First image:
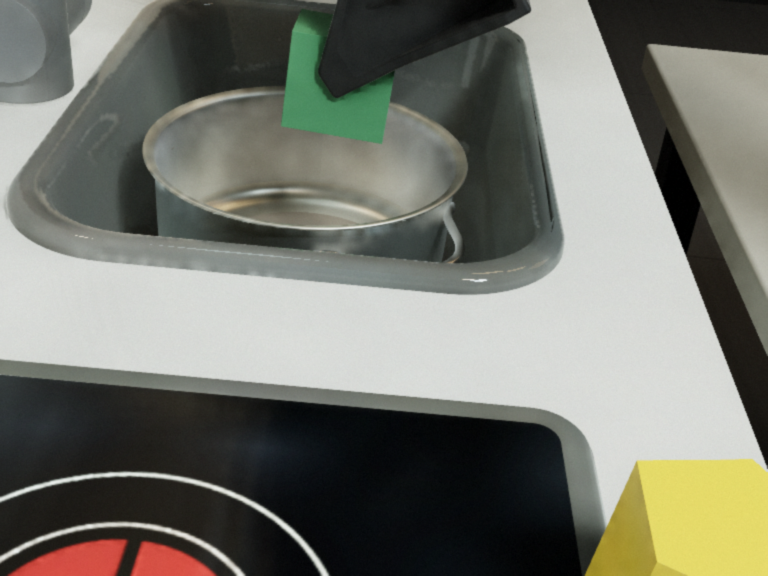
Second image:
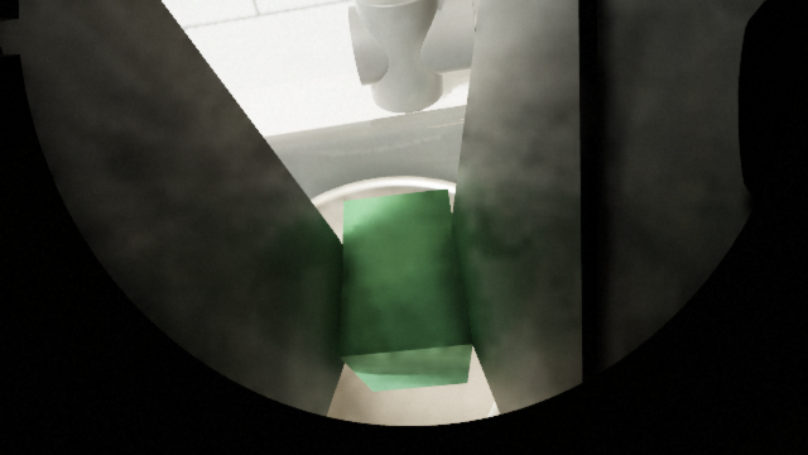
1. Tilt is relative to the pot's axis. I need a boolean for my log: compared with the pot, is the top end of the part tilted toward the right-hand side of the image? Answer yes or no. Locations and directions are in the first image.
yes
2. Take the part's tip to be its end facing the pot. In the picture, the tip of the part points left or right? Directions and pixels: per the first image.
left
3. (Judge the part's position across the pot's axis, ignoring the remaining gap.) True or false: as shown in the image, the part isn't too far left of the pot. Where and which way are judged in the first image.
True
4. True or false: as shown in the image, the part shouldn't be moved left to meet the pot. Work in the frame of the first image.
False
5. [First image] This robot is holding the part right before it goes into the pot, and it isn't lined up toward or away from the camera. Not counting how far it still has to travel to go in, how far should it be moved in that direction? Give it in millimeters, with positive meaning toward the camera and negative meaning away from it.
+10.5 mm
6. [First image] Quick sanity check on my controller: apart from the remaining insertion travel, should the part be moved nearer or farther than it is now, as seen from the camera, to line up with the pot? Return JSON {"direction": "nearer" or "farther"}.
{"direction": "nearer"}
